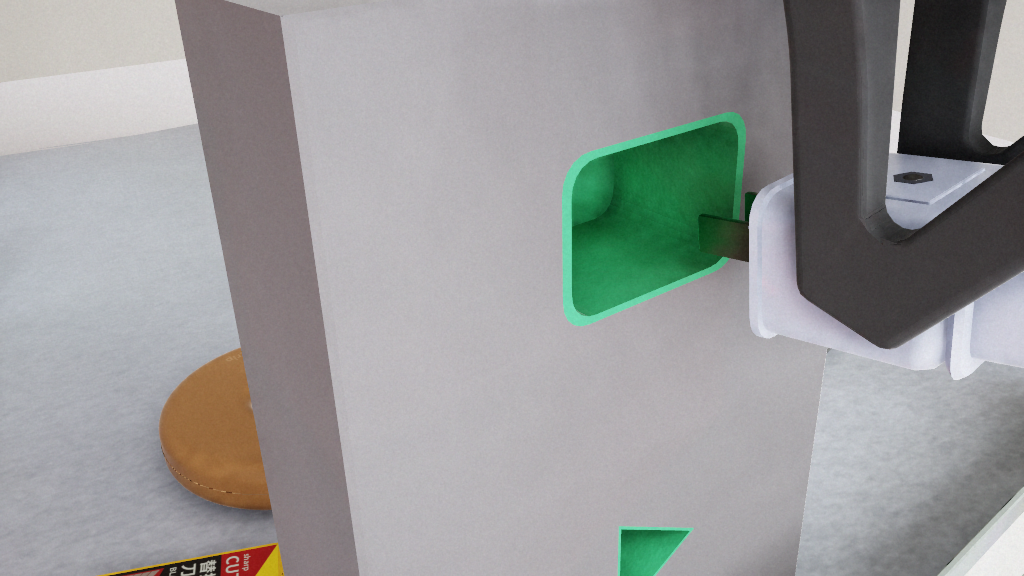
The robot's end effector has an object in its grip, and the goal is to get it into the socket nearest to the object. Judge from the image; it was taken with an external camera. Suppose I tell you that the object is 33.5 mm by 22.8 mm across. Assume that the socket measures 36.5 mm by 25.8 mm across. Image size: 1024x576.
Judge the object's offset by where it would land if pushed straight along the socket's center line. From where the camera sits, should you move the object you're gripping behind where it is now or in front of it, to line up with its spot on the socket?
In front
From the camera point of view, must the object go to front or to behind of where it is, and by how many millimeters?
To front, 11 mm
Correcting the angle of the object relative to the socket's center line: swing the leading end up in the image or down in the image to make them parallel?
Up
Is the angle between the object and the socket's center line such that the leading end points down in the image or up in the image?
Down
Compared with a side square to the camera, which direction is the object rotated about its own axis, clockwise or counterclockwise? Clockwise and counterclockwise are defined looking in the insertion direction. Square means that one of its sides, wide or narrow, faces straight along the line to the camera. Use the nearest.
Counterclockwise
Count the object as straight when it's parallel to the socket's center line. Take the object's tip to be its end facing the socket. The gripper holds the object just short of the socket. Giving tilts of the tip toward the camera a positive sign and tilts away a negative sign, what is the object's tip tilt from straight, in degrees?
+3°
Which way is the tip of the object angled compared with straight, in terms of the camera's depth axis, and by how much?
Toward the camera, 3°
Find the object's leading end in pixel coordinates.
(723, 220)
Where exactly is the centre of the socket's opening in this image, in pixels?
(658, 217)
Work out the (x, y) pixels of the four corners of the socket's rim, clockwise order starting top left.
(571, 165), (740, 115), (729, 259), (572, 324)
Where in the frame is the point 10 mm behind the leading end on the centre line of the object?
(778, 230)
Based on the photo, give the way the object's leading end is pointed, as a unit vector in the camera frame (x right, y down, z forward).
[-0.69, -0.21, 0.70]
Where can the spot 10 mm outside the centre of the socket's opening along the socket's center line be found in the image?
(706, 235)
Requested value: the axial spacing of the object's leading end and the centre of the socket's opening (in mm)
4 mm
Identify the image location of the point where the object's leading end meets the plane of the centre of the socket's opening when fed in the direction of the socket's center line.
(704, 213)
